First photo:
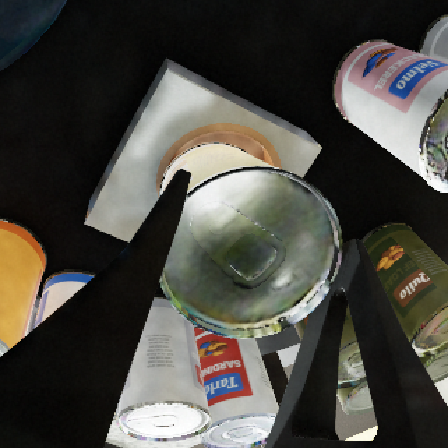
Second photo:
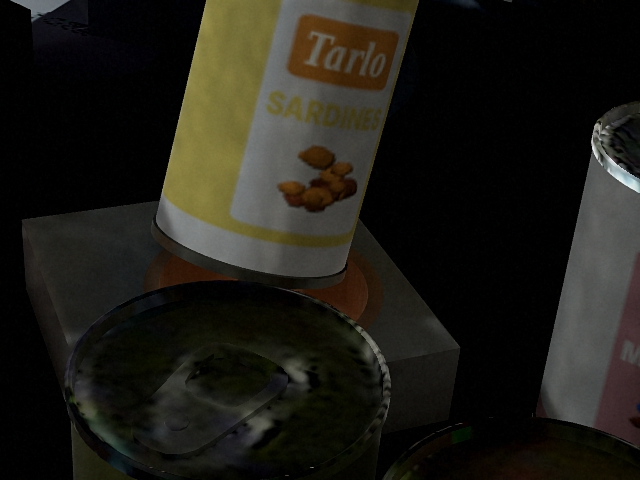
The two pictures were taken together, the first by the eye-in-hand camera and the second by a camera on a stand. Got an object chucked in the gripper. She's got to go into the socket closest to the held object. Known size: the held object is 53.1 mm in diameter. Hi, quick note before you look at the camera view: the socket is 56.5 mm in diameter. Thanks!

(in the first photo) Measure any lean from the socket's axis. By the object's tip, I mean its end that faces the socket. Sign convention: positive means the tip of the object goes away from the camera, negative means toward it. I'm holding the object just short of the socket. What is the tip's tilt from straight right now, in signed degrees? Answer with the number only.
19

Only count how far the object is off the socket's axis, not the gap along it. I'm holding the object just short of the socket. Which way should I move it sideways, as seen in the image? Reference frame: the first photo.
Right.

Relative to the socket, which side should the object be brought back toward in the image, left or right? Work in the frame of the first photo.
Right
